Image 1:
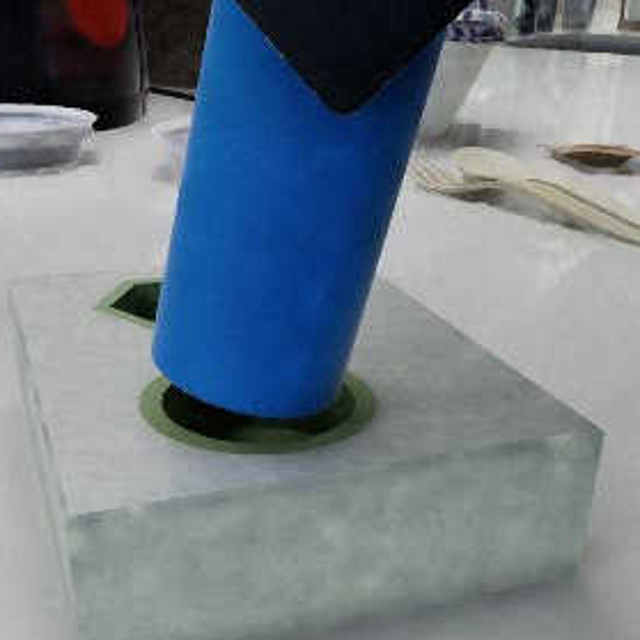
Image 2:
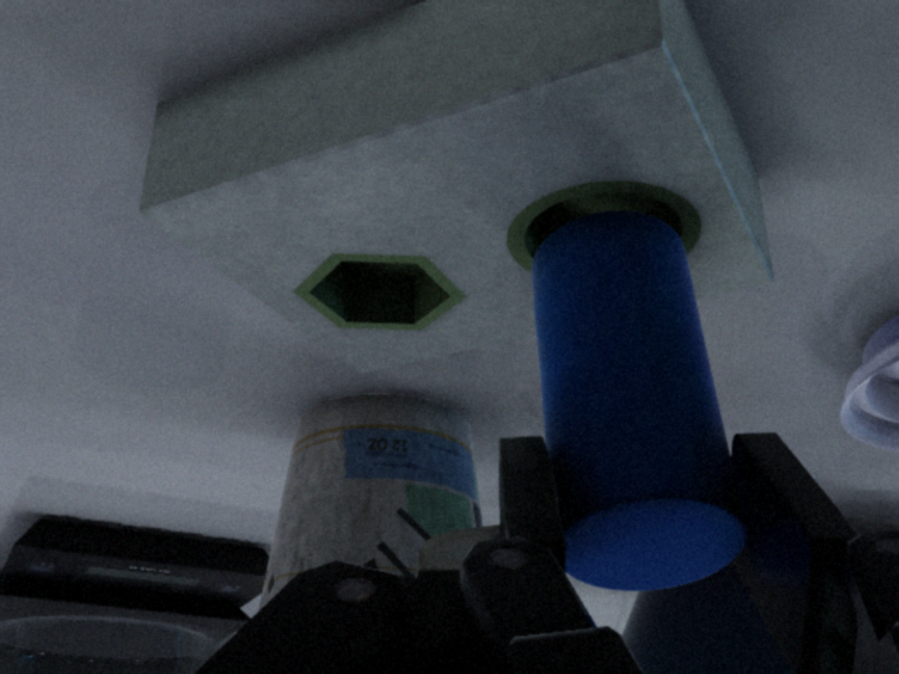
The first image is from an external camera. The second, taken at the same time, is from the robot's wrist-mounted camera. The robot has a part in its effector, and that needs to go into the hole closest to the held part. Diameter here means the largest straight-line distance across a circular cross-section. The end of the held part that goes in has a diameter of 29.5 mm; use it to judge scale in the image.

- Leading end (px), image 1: [246, 368]
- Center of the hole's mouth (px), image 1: [259, 398]
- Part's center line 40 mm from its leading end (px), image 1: [311, 102]
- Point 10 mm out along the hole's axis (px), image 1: [259, 338]
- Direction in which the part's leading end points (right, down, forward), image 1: [-0.26, 0.84, 0.48]
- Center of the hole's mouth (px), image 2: [602, 237]
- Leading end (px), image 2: [607, 266]
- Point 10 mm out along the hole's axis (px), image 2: [606, 282]
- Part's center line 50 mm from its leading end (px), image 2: [643, 489]
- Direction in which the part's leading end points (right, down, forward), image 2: [-0.01, -0.76, 0.65]
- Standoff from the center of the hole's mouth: 5.3 mm
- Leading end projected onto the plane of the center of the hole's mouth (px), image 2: [606, 242]
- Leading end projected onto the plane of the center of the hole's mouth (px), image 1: [247, 400]
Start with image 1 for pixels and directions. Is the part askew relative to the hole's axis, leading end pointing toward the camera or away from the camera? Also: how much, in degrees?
Away, 4°
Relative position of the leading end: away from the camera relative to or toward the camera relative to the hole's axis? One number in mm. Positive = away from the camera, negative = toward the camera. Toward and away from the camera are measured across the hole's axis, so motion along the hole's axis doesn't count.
-0.5
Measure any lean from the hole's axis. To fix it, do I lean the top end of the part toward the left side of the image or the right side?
Left side
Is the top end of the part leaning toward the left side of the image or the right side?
Right side
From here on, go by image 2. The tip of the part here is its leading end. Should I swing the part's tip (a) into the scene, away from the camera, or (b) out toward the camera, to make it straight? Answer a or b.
b
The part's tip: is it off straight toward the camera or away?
Away, by 13°.
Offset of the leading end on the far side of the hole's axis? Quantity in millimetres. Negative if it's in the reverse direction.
1.9
